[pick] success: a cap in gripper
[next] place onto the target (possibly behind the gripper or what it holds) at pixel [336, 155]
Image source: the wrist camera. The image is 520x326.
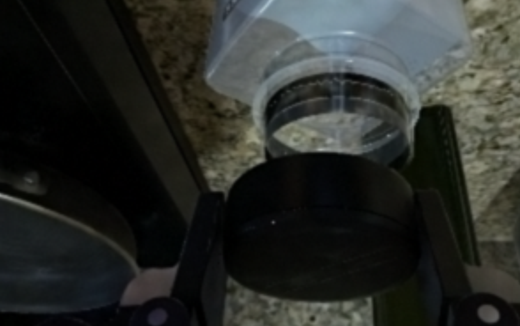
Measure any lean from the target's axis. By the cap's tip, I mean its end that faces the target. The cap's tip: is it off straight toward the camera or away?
Away, by 4°.
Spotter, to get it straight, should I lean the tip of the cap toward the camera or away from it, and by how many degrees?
Toward the camera, 4°
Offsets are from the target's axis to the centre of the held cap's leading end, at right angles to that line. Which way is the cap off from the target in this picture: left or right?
left
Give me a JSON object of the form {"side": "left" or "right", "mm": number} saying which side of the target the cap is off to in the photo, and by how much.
{"side": "left", "mm": 5.5}
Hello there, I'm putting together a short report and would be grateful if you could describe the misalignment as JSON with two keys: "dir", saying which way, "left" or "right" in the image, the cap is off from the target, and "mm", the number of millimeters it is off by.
{"dir": "left", "mm": 5.5}
